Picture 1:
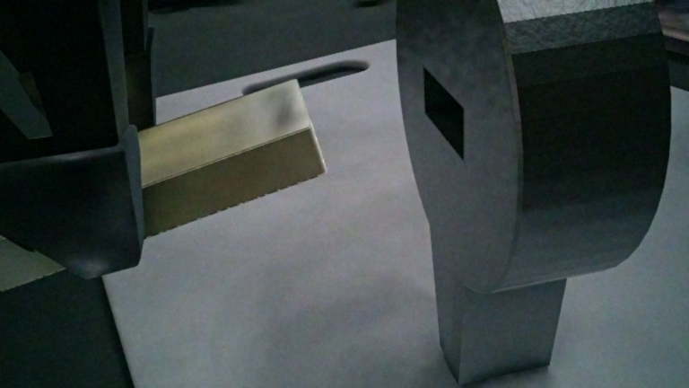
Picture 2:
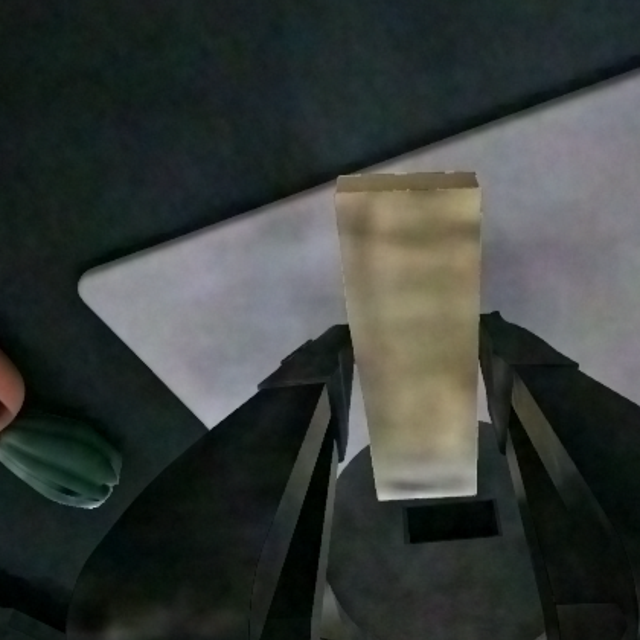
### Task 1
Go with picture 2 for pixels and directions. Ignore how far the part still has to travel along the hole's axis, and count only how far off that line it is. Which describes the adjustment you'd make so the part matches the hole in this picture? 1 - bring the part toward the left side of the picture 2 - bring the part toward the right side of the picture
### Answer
2
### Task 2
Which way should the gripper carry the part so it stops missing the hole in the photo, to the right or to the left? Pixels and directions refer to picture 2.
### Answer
It should carry it to the right.
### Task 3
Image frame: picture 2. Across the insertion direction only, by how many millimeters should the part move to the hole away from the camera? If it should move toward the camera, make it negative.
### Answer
+5 mm
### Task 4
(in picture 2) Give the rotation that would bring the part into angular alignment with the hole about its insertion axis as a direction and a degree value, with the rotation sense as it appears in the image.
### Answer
anticlockwise 1.8 deg
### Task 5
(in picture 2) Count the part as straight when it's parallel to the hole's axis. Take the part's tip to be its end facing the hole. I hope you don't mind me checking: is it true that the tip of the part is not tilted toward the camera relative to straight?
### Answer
No
